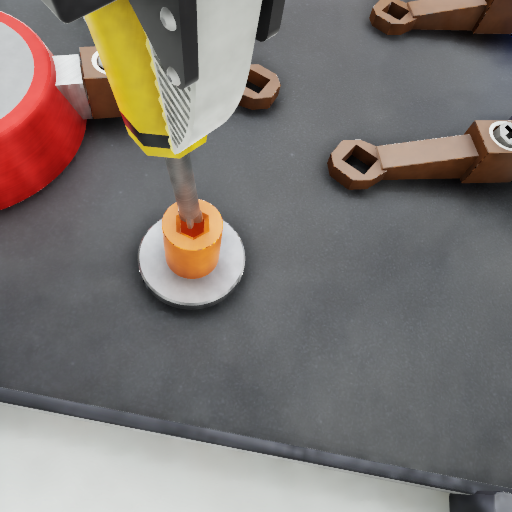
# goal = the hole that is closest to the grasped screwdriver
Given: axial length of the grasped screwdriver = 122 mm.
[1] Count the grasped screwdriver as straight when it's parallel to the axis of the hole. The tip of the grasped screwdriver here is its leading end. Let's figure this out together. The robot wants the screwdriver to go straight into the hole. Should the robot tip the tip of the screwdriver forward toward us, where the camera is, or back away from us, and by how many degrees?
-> Forward toward us, 4 degrees.

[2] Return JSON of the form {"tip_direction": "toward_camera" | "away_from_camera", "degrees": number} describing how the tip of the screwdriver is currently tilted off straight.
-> {"tip_direction": "away_from_camera", "degrees": 4}

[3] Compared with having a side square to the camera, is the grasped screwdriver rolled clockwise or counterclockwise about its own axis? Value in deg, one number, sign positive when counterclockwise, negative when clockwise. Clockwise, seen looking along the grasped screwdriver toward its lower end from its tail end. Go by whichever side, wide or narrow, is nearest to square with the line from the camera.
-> 25

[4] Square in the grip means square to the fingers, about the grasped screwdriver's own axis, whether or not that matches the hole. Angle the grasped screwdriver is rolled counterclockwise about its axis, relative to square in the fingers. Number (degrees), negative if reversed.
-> -1

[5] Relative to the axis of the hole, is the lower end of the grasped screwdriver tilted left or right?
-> Right

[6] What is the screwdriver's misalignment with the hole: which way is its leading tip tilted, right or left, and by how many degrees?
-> Right, 6 degrees

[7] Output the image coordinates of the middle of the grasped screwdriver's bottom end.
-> [192, 220]

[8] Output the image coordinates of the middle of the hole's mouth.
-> [192, 223]

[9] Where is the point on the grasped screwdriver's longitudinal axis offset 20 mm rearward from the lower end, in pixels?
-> [186, 198]

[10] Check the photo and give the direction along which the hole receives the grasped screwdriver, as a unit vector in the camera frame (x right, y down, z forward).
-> [-0.14, 0.45, 0.88]

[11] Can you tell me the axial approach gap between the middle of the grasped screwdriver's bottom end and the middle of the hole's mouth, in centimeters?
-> 0.19

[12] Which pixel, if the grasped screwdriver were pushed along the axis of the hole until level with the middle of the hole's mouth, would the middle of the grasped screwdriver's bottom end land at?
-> [192, 223]
